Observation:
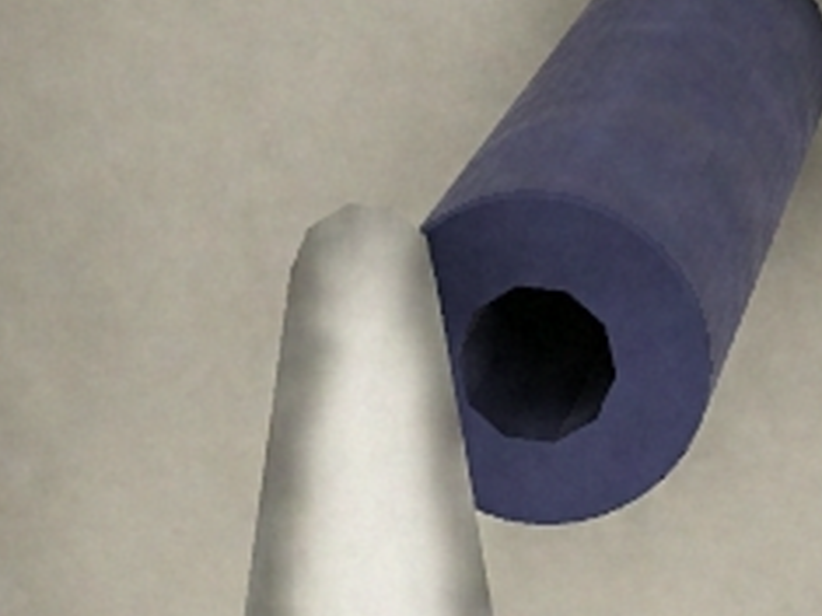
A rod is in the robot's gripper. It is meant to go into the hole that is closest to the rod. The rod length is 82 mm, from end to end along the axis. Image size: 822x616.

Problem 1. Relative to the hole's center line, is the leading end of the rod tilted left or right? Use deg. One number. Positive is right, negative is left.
-13
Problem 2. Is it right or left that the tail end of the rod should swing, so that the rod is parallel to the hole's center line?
left
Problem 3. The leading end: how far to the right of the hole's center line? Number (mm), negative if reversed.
-6
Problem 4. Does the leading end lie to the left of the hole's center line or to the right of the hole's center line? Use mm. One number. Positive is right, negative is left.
-6
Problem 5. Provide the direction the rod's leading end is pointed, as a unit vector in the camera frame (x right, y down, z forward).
[-0.02, -0.28, 0.96]
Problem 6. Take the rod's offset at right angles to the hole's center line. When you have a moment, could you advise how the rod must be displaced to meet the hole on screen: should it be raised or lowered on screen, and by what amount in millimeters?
Lowered, 4 mm
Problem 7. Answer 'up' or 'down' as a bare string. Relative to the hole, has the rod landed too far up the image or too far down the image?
up
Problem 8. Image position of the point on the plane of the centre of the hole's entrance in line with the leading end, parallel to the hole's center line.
(380, 255)
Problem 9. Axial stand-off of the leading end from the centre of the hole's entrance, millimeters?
3 mm
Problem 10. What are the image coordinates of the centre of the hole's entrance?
(535, 365)
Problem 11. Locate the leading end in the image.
(362, 277)
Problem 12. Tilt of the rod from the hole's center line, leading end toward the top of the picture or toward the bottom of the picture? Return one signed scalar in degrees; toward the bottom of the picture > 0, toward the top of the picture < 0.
9
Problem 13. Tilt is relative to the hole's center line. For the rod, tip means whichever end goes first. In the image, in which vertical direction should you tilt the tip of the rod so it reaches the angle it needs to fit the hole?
Up
